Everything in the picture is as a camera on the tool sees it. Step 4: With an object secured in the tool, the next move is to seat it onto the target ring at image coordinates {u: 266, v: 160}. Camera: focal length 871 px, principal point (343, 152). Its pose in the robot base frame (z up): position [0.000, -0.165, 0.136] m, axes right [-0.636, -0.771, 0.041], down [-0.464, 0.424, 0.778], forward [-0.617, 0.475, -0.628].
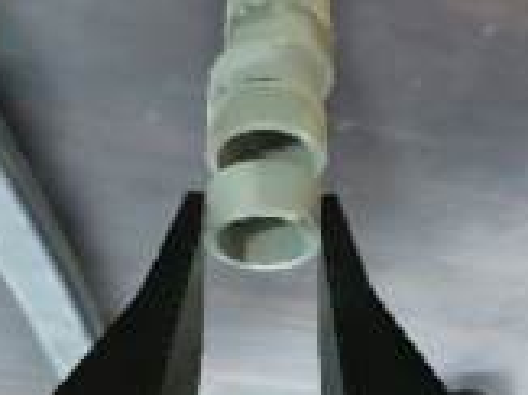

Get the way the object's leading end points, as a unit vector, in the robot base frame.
[0.04, -0.04, -1.00]

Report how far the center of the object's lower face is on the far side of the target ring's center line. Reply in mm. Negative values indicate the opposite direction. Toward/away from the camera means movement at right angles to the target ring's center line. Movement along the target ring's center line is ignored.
7.6

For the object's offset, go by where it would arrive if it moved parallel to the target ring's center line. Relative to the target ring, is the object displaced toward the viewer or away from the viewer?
Away from the viewer

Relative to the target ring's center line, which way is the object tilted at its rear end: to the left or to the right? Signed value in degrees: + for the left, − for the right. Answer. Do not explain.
0

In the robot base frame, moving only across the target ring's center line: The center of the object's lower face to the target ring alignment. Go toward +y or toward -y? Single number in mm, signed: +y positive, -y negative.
-5.3

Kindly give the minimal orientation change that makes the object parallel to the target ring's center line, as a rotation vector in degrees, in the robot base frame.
[2, 2, 0]

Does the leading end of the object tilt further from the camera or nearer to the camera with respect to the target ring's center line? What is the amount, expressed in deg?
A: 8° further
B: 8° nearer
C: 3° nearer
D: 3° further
C

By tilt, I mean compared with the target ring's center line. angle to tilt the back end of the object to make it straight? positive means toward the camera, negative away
+3°
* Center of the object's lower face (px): (265, 192)
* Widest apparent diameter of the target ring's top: 120 px
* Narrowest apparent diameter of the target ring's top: 74 px
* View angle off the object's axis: 57°
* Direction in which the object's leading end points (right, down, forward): [-0.03, -0.81, 0.58]
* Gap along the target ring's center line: 1.3 mm
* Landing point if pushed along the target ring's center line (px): (265, 186)
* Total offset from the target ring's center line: 7.6 mm
